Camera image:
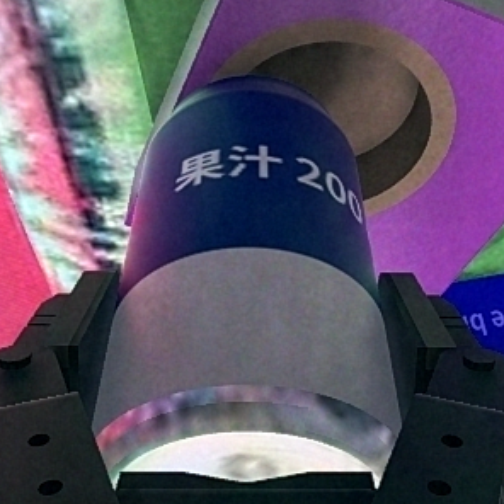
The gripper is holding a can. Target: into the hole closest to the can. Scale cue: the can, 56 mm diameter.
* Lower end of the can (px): (250, 151)
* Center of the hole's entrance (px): (326, 132)
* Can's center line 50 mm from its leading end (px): (249, 287)
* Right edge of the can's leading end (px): (339, 146)
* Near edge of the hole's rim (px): (325, 41)
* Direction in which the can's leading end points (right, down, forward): [-0.01, -0.61, 0.79]
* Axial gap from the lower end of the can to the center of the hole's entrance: 5.8 mm
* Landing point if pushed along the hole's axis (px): (250, 138)
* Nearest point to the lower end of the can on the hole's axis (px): (327, 145)

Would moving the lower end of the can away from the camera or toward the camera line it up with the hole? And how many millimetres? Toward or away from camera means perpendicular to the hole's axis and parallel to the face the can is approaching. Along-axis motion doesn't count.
Toward, 0.8 mm

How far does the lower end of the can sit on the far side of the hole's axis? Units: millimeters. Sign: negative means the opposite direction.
0.8

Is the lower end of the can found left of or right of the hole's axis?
Left

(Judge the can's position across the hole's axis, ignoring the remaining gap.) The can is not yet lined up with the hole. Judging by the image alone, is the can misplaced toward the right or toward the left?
Toward the left

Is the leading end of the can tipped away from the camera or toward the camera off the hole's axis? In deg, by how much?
Away, 2°
